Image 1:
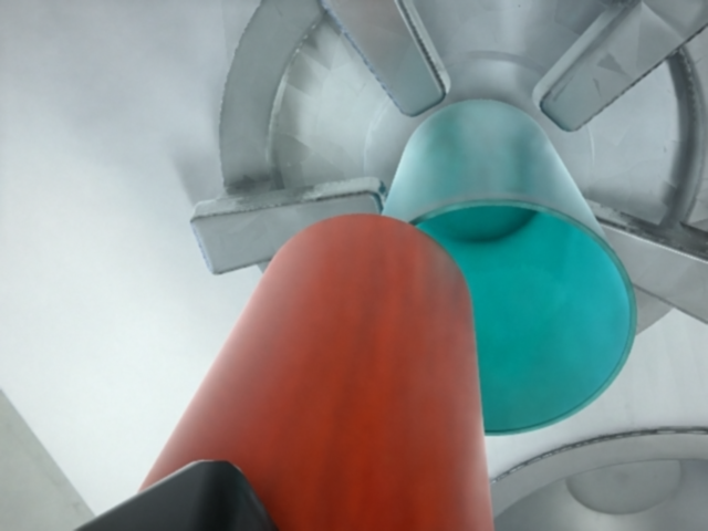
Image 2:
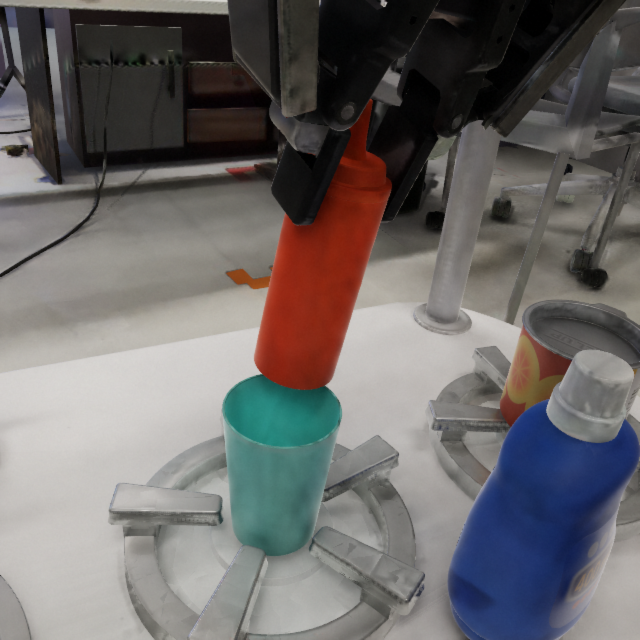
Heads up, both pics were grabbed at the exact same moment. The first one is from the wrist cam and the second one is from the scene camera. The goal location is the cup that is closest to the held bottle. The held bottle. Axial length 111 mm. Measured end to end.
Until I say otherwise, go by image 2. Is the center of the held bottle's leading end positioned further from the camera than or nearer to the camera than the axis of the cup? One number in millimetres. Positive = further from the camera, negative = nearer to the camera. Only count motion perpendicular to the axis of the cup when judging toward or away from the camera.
21.0
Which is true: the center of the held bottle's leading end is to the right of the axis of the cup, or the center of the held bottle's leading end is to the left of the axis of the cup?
Right
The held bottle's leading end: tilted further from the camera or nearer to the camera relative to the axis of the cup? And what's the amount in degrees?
0°
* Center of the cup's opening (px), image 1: (489, 328)
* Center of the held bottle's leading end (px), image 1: (364, 316)
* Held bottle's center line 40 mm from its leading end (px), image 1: (333, 472)
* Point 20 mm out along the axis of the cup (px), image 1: (495, 407)
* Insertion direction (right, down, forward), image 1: [0.11, -0.50, 0.86]
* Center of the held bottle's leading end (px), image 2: (294, 364)
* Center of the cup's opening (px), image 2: (282, 407)
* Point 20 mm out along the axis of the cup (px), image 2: (285, 366)
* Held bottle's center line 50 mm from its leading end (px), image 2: (321, 259)
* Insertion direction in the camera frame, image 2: [-0.09, 0.85, 0.51]
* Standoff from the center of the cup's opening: 6.5 mm
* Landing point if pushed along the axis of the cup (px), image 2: (293, 376)
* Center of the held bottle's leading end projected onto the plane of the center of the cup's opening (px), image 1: (367, 294)
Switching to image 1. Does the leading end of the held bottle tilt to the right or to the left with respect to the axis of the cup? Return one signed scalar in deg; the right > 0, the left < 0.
-1
